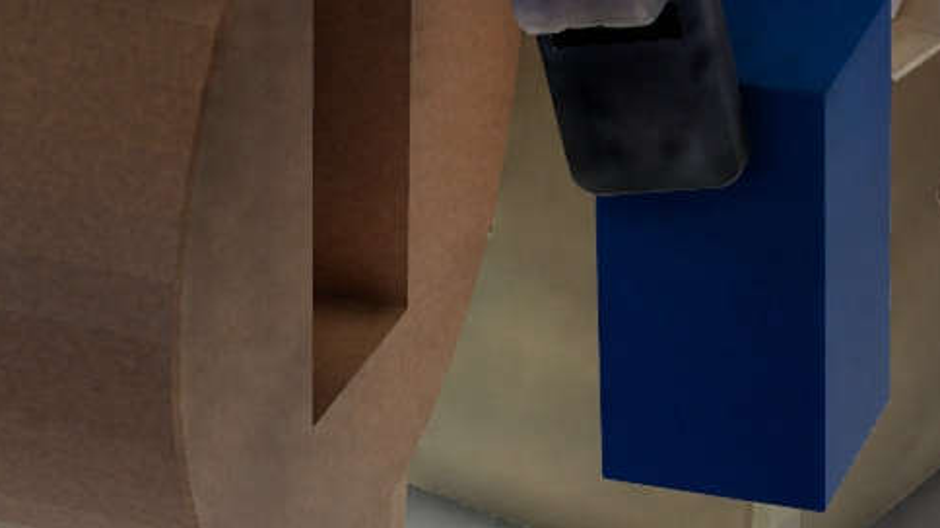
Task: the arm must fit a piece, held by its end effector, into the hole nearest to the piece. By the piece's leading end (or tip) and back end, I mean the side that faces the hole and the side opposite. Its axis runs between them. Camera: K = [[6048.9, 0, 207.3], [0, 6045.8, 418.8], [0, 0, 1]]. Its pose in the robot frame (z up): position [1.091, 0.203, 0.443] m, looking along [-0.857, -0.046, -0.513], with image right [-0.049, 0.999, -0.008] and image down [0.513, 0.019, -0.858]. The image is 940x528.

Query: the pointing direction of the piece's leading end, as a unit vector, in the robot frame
[-0.32, -0.94, -0.05]
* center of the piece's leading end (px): (632, 221)
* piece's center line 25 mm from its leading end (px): (825, 248)

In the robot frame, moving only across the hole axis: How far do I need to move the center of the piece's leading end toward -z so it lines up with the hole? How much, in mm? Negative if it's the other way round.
-0.7

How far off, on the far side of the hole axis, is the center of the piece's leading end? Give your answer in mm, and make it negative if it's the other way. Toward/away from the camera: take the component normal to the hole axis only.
-1.2

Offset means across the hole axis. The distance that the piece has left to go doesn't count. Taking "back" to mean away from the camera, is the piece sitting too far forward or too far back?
too far forward
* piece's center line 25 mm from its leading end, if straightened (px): (823, 258)
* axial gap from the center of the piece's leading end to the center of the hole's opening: 37.1 mm
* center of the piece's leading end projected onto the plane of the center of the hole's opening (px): (356, 167)
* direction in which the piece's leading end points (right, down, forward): [-0.93, -0.14, 0.34]

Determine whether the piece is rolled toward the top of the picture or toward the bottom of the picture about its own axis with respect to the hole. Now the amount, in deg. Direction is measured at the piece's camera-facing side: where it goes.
down, 1 degree

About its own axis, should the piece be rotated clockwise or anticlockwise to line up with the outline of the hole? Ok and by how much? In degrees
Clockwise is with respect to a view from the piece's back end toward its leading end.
clockwise, 1 degree
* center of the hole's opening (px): (362, 155)

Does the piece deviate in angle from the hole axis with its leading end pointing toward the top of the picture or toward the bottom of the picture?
down

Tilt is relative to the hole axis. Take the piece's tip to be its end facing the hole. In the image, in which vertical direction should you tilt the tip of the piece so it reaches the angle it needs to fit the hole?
Up
